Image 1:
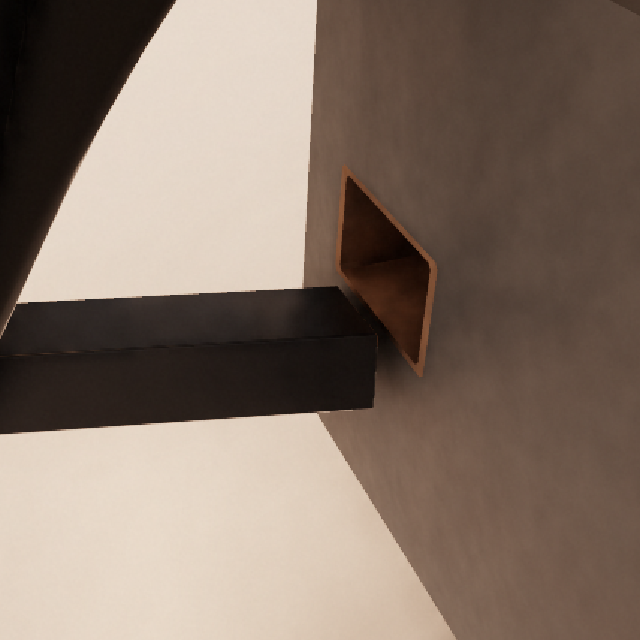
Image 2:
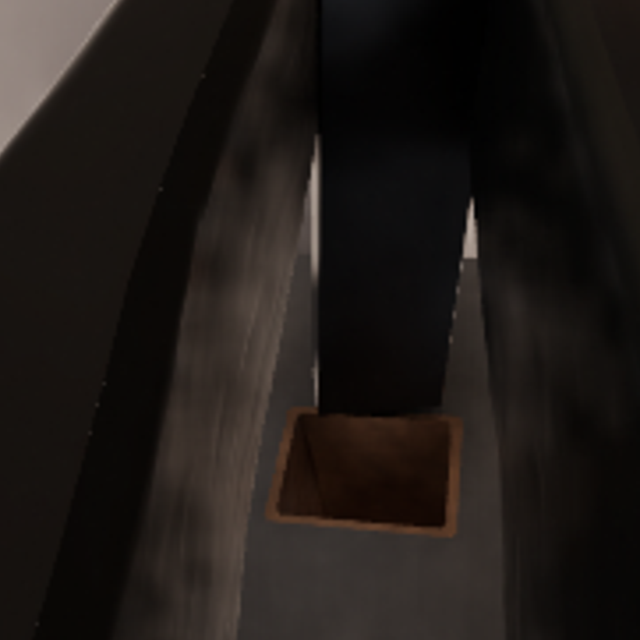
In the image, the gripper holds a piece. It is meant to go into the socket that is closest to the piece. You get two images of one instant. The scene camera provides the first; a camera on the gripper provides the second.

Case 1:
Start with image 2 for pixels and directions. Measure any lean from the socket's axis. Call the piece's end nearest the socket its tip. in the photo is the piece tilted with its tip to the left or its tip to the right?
left

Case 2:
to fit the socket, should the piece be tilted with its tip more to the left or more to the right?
right

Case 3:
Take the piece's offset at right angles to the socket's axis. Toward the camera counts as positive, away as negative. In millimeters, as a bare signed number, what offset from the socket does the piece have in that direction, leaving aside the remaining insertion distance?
-7.6

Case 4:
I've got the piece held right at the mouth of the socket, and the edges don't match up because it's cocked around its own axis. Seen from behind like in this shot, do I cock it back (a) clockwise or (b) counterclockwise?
a

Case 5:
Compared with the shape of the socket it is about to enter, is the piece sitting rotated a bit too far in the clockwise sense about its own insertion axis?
No

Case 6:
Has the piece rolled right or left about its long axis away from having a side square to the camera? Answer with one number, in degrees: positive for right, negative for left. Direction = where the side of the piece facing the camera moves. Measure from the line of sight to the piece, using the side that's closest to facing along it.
11.3

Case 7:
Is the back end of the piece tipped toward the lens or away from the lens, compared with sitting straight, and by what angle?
Toward the lens, 6.0°

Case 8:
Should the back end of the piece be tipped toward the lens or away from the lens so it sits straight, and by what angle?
Away from the lens, 6.0°
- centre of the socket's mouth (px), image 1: (380, 266)
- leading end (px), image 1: (356, 344)
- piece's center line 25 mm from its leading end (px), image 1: (74, 361)
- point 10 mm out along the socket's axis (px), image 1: (271, 289)
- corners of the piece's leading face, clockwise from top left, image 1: (339, 284), (379, 333), (374, 410), (336, 353)
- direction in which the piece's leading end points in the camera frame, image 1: [0.99, -0.05, 0.14]
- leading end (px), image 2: (375, 379)
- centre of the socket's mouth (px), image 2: (366, 466)
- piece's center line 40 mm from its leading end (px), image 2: (396, 62)
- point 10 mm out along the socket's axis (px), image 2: (351, 397)
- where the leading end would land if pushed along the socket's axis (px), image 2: (377, 390)
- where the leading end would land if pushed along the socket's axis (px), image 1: (373, 340)

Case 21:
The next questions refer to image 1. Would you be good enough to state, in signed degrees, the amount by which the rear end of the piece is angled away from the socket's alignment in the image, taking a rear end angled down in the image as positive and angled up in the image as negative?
-8.7°

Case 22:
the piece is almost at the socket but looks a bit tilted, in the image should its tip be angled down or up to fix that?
its tip should be angled up.
